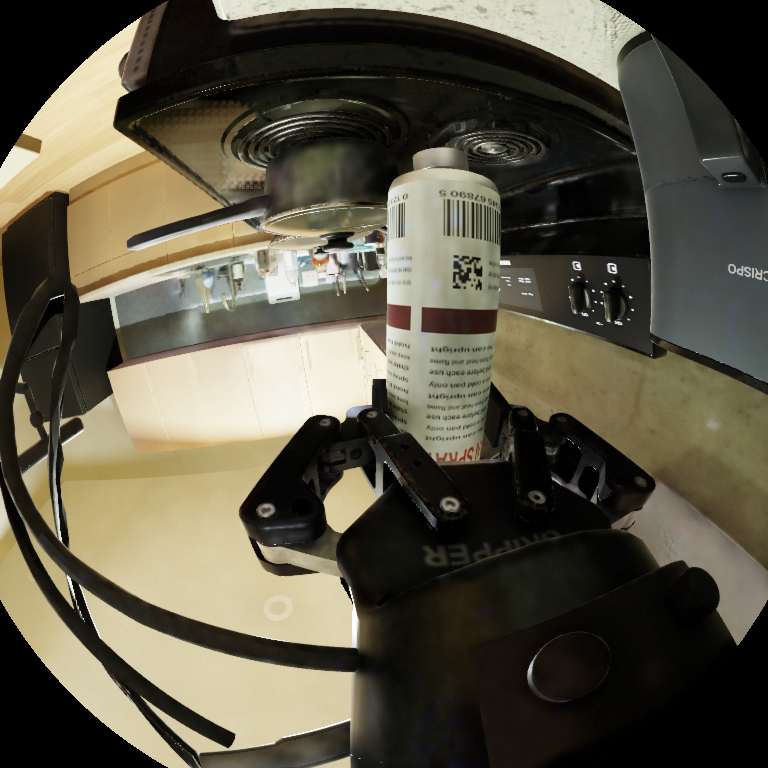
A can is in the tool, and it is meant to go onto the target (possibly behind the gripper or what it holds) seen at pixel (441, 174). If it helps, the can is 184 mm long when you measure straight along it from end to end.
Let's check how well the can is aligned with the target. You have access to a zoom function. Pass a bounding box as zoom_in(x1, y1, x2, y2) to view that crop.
zoom_in(330, 140, 570, 380)
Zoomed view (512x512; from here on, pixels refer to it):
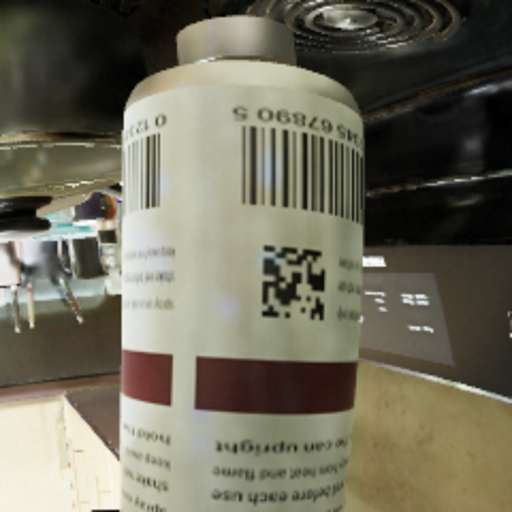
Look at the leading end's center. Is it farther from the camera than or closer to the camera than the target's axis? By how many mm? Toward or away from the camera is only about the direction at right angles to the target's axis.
Farther, 1.8 mm
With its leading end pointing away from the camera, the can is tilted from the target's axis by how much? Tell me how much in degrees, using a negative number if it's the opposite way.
3
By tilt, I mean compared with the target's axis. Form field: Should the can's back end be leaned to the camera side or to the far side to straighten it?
The back end should be leaned 3° to the far side.
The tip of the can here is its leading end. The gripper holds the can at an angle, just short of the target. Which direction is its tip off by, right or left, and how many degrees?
Right, 4 degrees
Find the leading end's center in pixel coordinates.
(243, 98)
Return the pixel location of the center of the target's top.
(238, 74)
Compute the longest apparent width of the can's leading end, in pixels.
226 px
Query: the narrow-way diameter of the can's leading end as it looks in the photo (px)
69 px
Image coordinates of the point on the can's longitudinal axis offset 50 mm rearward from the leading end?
(241, 311)
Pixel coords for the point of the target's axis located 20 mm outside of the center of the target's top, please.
(246, 157)
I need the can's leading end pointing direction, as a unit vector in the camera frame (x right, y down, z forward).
[0.01, -0.95, -0.32]
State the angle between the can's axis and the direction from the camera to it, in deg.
71°
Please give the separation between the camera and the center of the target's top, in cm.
15.5 cm
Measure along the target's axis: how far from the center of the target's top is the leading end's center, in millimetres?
5.4 mm
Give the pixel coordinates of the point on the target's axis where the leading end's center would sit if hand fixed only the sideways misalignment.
(240, 96)
